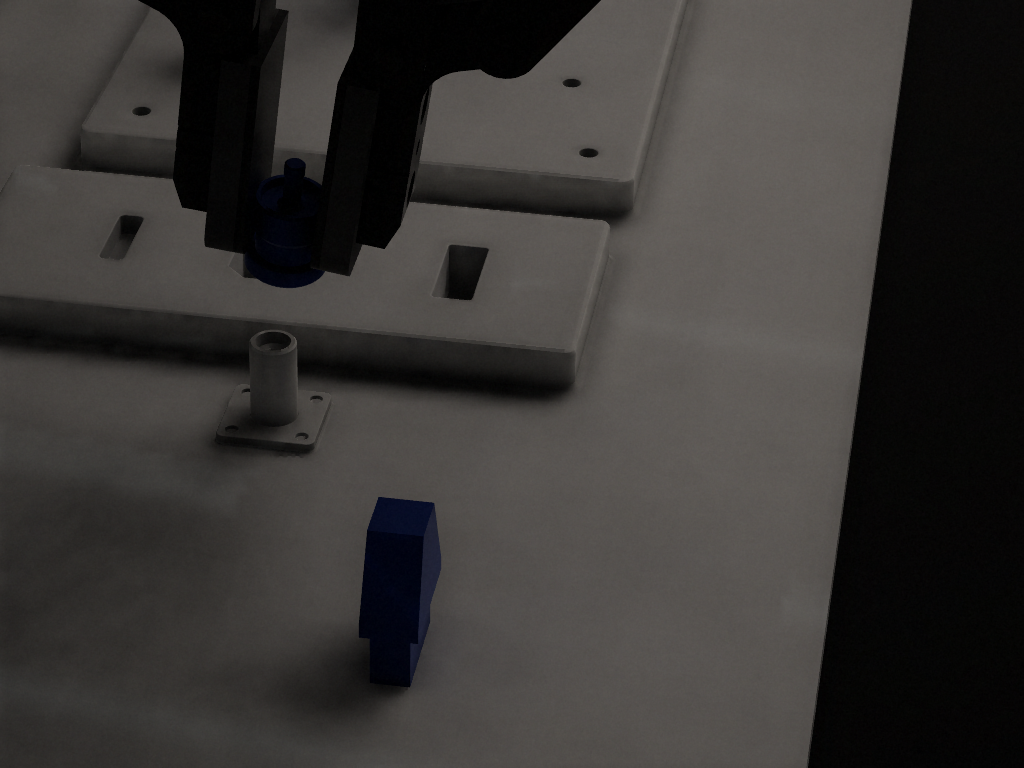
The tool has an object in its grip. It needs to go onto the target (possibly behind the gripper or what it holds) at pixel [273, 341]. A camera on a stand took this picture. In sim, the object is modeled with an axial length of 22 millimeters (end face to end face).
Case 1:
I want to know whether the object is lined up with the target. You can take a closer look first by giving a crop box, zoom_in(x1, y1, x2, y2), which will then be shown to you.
zoom_in(70, 40, 430, 400)
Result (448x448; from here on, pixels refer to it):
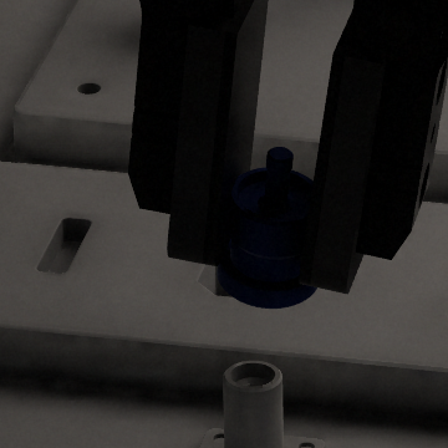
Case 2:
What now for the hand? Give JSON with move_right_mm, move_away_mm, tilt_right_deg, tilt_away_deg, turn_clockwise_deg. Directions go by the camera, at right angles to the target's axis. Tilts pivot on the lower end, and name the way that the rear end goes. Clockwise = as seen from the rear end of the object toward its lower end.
{"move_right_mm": -2.3, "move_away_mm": -2.8, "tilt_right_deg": -5, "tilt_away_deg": 9, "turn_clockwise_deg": 0}
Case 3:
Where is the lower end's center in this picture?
[267, 278]
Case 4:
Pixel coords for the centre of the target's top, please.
[252, 374]
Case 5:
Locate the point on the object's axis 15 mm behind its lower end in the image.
[276, 192]
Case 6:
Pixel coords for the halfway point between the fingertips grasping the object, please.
[276, 200]
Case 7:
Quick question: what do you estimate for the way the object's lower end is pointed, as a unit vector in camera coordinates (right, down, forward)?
[-0.12, 0.76, 0.64]
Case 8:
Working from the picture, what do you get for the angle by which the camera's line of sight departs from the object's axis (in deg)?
52°
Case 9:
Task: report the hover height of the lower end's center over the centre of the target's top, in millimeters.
13.8 mm
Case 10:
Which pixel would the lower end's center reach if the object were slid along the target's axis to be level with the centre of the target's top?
[269, 364]
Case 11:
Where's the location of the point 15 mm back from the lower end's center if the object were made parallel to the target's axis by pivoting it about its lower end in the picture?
[266, 183]
